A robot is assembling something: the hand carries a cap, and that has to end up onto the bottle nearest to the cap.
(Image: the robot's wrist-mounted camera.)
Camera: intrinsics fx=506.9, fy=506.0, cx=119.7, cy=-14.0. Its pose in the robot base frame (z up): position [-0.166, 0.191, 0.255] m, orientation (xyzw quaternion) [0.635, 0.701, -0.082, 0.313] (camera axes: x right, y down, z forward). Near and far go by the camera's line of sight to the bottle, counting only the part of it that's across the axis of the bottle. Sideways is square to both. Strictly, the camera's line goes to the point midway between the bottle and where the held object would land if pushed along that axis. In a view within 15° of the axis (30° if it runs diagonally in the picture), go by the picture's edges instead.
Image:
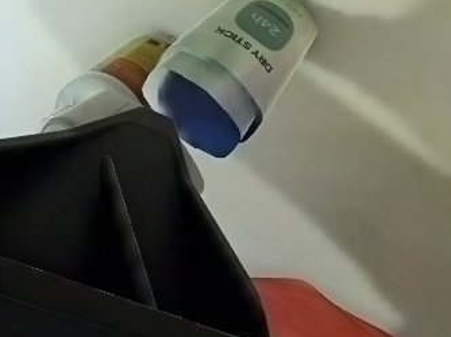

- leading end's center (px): [138, 152]
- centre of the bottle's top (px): [189, 112]
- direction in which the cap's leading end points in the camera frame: [0.52, -0.13, 0.85]
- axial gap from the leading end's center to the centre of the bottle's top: 32.0 mm
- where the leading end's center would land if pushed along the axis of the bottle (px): [183, 105]
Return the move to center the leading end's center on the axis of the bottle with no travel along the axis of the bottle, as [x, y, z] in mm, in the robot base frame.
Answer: [2.3, 2.3, 0.0]
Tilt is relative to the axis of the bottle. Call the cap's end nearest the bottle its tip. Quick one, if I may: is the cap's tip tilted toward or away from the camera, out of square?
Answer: Away
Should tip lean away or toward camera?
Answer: toward
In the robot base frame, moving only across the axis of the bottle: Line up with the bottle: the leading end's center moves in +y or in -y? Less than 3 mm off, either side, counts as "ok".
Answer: ok
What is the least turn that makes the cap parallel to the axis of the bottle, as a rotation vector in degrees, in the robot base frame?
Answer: [1, 9, 0]
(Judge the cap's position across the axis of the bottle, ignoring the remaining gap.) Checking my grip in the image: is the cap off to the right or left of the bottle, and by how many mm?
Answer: Left, 3.2 mm
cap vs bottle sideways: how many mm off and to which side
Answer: 3.2 mm, left
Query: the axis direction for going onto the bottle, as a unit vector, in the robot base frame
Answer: [0.00, 0.00, -1.00]
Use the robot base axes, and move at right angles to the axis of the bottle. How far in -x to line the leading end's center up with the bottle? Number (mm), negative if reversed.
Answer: -2.3
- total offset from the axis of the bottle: 3.2 mm
